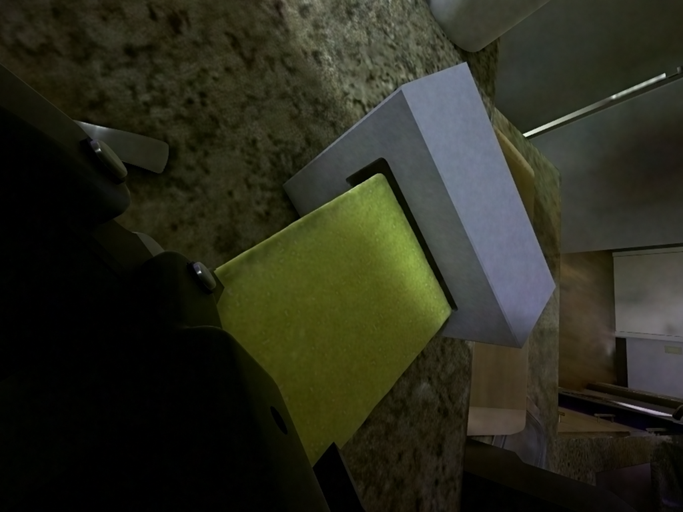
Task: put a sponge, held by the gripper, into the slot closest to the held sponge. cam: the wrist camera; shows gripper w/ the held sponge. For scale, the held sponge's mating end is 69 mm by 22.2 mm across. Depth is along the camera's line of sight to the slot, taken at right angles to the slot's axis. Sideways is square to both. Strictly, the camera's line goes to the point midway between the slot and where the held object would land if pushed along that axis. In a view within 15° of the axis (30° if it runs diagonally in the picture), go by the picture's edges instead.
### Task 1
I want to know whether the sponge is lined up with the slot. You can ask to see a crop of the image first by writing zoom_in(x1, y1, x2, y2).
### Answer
zoom_in(170, 40, 550, 420)
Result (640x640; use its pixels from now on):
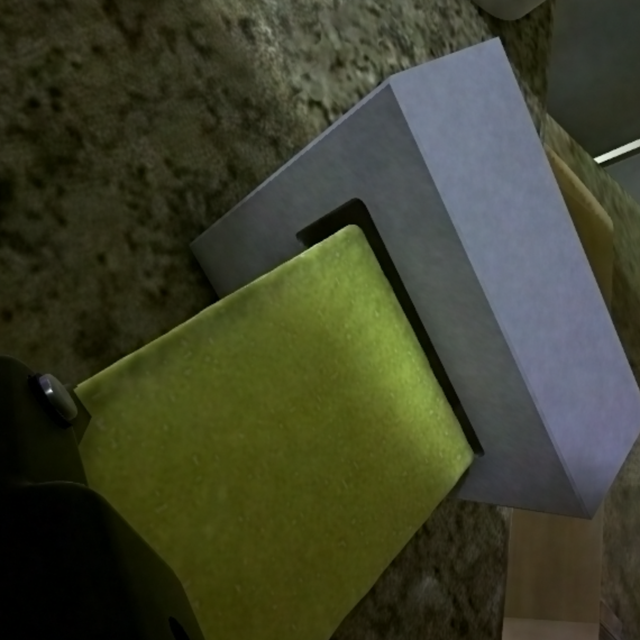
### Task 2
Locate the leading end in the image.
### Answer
(393, 349)
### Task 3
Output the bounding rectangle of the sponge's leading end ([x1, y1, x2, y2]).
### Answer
[308, 219, 482, 454]
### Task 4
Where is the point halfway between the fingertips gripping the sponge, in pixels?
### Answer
(137, 557)
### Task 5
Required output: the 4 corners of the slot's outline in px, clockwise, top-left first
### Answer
(294, 233), (360, 194), (489, 458), (410, 453)
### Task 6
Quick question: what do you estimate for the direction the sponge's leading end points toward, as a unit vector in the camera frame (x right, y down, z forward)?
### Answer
[0.69, -0.52, 0.51]
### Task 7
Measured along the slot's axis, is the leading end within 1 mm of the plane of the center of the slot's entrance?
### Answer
yes
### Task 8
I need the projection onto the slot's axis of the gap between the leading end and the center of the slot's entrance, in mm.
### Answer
0.3 mm
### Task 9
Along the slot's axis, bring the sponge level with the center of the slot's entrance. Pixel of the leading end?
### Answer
(394, 349)
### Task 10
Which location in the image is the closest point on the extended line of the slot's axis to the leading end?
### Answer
(388, 343)
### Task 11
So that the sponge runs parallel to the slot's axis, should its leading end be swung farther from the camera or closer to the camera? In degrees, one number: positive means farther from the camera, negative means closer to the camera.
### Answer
0.4
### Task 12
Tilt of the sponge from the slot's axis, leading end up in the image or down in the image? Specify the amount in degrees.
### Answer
up, 0.2°
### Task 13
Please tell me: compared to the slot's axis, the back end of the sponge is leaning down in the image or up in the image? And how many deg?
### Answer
down, 0.2°
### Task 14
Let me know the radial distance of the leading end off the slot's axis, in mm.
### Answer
2.2 mm
